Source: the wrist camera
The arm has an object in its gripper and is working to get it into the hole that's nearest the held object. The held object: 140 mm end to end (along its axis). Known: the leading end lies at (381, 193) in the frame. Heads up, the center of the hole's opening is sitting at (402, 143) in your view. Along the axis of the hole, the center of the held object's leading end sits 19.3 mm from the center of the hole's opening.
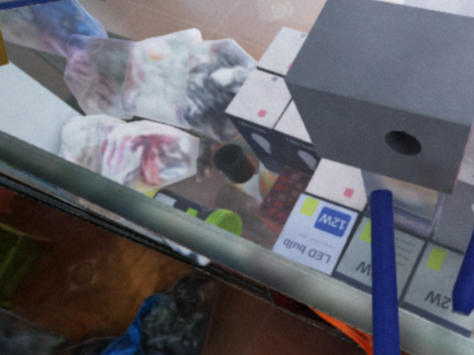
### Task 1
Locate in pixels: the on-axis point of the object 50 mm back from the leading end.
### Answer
(386, 340)

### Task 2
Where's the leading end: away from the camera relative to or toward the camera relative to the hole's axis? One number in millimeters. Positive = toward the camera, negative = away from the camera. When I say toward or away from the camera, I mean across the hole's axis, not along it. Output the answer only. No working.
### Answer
-3.8

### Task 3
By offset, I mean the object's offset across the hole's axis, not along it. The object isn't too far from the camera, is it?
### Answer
Yes, it is.

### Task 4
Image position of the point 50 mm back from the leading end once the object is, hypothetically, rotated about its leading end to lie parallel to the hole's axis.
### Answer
(326, 331)

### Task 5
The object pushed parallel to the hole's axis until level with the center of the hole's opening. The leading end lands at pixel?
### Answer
(399, 148)

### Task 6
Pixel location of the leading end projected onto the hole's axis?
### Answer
(384, 189)

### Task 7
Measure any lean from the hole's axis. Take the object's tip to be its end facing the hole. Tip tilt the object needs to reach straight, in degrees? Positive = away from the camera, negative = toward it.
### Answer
+2°

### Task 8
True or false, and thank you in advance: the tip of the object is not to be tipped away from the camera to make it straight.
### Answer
False

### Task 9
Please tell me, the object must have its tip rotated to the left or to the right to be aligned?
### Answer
To the right.

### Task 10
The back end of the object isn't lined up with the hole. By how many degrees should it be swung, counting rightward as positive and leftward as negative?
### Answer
-22°

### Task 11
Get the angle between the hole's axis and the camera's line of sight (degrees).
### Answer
58°
